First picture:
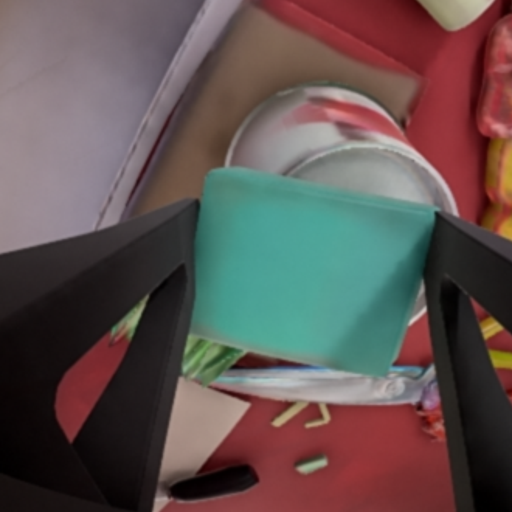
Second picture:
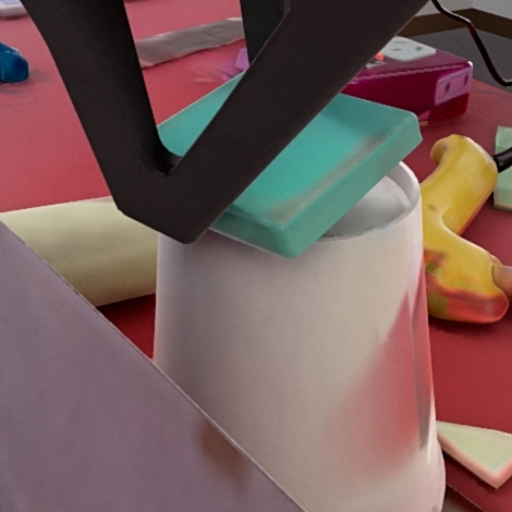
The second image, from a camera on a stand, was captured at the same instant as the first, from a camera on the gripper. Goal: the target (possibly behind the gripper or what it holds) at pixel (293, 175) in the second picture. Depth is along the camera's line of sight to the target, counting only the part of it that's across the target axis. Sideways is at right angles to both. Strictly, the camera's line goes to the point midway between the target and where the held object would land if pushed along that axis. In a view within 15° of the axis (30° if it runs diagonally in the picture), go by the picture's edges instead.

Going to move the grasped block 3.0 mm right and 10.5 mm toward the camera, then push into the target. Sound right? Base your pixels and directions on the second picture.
No. That move goes the wrong way. Tilt the grasped block's back end 4 deg right and 9 deg away from the camera, pivoting on its leading end. Shift the grasped block 3.0 mm right and 10.5 mm away from the camera. Then push it straight in.
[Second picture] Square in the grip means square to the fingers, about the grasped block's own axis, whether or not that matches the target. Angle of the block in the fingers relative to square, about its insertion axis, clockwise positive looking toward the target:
+9°
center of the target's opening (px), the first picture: [358, 255]
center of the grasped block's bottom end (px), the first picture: [317, 273]
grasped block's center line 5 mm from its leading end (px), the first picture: [317, 283]
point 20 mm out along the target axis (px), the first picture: [383, 294]
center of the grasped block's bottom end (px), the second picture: [278, 166]
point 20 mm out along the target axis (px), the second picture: [299, 84]
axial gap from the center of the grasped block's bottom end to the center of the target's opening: 6.8 mm
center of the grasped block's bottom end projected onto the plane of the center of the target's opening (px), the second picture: [276, 197]
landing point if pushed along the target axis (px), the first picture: [312, 260]
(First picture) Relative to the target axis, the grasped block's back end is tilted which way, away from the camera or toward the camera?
toward
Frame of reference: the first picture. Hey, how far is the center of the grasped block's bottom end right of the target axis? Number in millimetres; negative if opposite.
-10.1
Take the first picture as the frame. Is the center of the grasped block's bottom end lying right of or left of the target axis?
left
